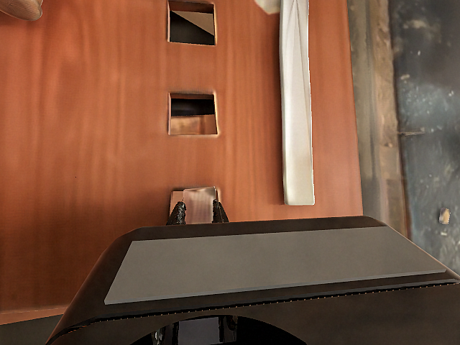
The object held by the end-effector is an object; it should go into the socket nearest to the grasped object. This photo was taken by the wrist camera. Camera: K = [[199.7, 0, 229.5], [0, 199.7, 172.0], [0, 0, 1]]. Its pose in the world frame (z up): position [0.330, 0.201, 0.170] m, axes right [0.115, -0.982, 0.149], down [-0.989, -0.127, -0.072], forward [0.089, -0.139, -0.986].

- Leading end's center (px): (199, 210)
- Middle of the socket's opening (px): (194, 212)
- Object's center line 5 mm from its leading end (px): (198, 212)
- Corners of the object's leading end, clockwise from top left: (181, 187), (214, 186), (215, 232), (183, 234)
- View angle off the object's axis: 17°
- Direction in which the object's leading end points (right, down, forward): [-0.13, -0.11, 0.99]
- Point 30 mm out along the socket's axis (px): (192, 218)
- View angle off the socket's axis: 7°
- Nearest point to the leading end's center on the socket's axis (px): (194, 212)
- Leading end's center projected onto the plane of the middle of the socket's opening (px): (199, 209)
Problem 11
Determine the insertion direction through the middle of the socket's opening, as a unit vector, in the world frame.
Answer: [0.00, 0.00, -1.00]
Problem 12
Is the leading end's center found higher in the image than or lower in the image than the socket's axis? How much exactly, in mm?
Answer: 1.5 mm higher
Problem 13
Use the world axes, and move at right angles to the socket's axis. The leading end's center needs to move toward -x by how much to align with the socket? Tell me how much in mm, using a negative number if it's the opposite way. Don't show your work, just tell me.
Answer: 1.8
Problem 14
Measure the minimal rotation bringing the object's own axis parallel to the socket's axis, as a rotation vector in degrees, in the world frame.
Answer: [0, 10, 0]
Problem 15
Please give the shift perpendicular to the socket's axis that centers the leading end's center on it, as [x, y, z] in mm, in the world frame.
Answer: [-1.8, 3.2, 0.0]
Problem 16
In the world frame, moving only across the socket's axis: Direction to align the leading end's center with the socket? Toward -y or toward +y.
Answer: +y
